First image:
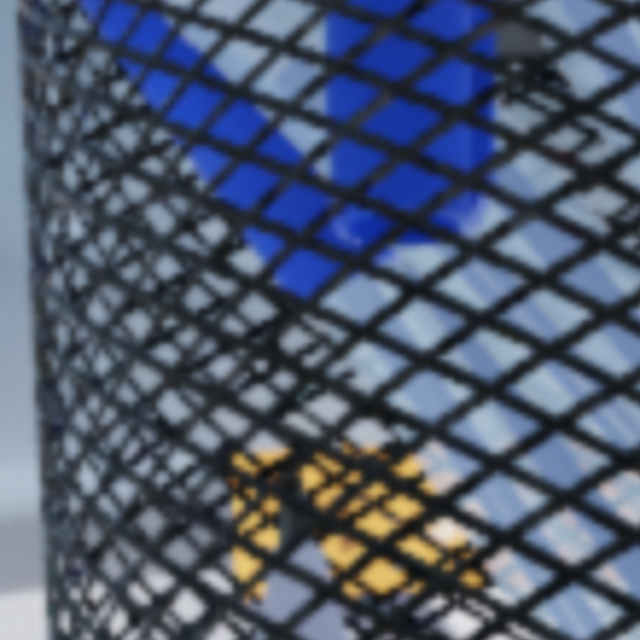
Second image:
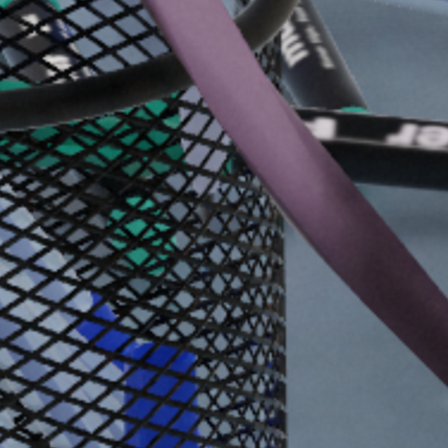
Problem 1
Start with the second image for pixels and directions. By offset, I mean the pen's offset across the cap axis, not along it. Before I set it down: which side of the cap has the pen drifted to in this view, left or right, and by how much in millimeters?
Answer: Right, 7 millimeters
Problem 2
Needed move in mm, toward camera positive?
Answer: 4 mm
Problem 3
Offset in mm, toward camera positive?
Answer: -4 mm
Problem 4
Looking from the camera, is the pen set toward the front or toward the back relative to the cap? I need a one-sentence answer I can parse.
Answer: It is set toward the back.
